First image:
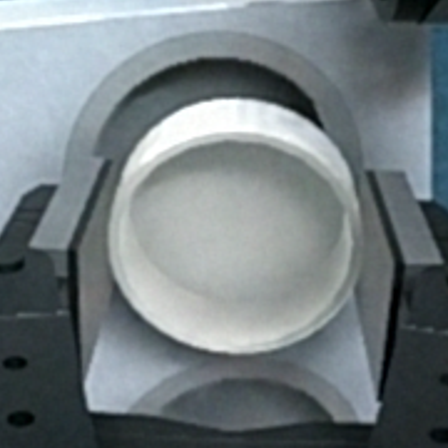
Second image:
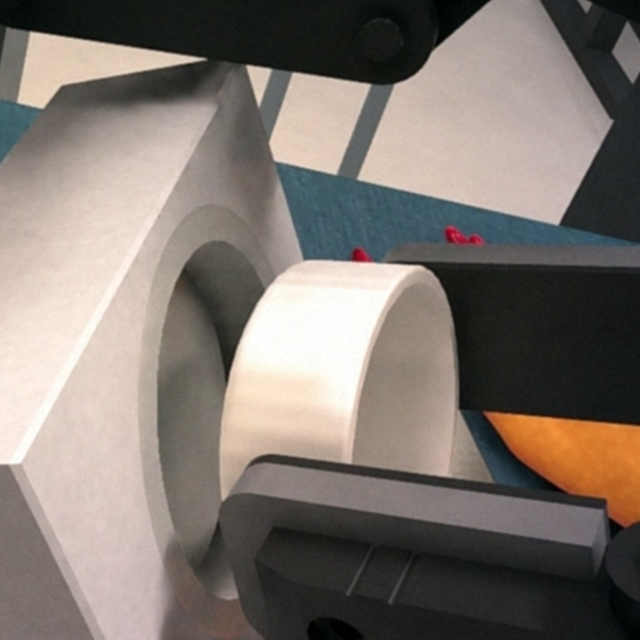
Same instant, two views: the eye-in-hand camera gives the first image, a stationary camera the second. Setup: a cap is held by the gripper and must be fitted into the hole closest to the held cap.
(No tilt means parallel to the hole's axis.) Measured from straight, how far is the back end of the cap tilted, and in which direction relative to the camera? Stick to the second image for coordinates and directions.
4°, toward the camera
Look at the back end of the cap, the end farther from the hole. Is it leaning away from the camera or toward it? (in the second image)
Toward it
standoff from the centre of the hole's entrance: 6 mm
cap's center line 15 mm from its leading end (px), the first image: (234, 247)
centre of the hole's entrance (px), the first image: (215, 180)
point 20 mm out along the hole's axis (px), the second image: (391, 412)
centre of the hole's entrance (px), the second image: (232, 416)
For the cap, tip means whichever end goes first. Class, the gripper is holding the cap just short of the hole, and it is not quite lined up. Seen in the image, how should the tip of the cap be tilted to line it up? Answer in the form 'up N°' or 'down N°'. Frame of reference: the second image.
down 9°
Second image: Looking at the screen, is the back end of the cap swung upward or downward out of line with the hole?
downward
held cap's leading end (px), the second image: (288, 418)
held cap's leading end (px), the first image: (237, 206)
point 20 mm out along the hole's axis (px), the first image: (230, 222)
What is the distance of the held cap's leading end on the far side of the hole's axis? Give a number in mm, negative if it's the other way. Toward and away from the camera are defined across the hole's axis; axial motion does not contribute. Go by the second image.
4
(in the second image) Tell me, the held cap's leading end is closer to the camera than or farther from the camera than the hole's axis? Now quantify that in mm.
farther, 4 mm
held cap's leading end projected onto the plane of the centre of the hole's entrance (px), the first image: (232, 194)
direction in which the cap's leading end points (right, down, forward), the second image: [-0.83, -0.08, 0.55]
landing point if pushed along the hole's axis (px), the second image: (244, 419)
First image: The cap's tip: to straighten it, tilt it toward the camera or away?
Away, by 2°.
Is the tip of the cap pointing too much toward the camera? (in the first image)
Yes
